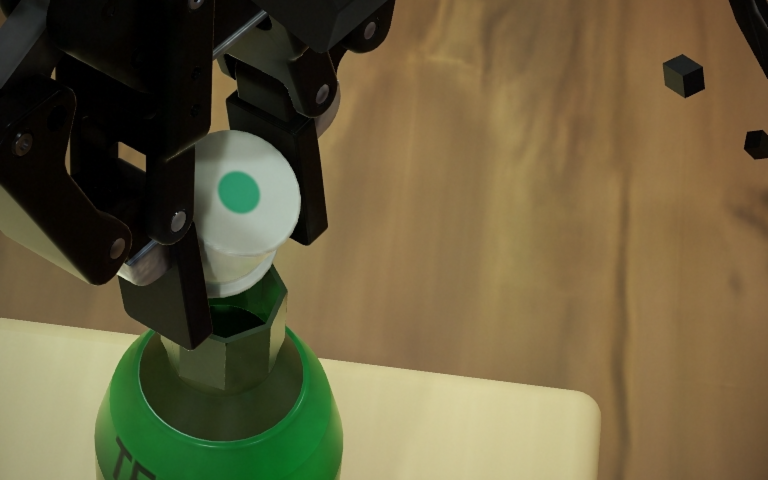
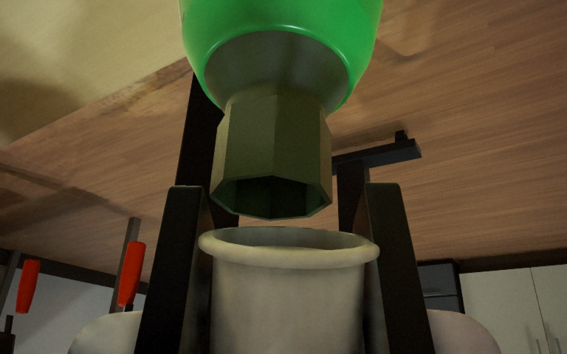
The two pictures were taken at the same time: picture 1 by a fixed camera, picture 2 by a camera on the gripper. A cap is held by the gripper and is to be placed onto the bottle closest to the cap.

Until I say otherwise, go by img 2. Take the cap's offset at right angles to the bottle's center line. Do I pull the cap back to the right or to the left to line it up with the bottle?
left
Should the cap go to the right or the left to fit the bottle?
It should go to the left.
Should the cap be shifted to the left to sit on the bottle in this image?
Yes
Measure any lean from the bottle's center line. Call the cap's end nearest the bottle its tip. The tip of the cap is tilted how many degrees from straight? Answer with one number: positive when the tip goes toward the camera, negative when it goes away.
+26°
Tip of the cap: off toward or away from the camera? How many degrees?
Toward, 26°
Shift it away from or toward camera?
Away
